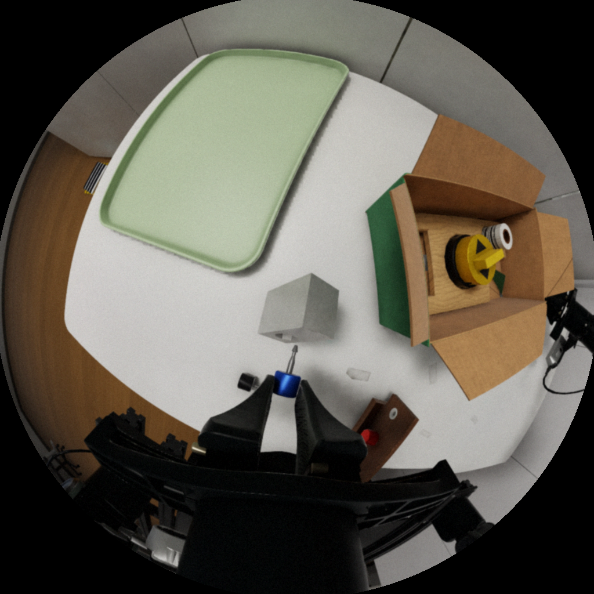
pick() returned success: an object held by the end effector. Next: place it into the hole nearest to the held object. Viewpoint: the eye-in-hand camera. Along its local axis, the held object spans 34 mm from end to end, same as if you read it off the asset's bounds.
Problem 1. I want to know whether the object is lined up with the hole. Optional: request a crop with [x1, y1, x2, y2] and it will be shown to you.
[250, 320, 350, 420]
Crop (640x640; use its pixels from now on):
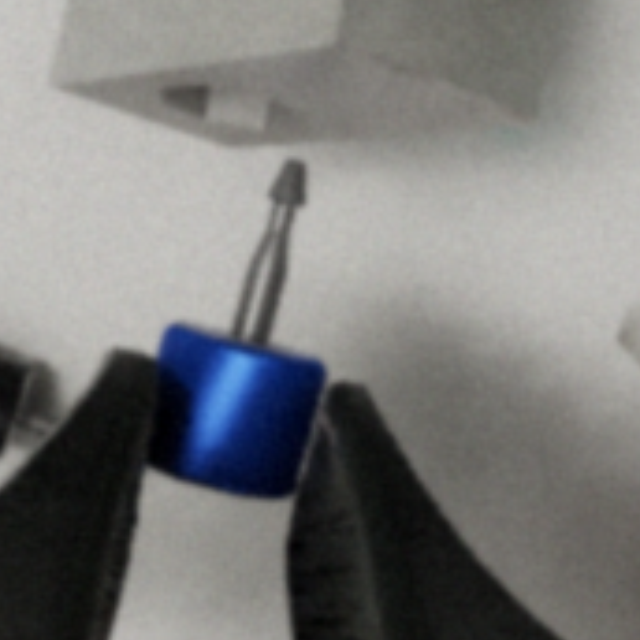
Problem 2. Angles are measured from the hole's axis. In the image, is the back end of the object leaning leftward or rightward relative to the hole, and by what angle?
Leftward, 4°
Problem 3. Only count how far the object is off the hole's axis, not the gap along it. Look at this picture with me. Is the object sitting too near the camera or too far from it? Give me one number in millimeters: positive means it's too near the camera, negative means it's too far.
+4 mm
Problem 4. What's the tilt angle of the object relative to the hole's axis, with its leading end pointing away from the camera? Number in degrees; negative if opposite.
-6
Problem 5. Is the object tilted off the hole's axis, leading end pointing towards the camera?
yes
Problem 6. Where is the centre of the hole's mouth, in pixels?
(234, 109)
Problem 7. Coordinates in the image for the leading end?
(296, 160)
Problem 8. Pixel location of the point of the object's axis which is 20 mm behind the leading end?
(247, 344)
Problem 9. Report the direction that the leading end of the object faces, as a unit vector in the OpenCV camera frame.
[0.25, -0.92, 0.30]
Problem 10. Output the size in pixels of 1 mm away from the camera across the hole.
2.0
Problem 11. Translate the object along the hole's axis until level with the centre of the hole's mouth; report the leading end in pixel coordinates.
(305, 114)
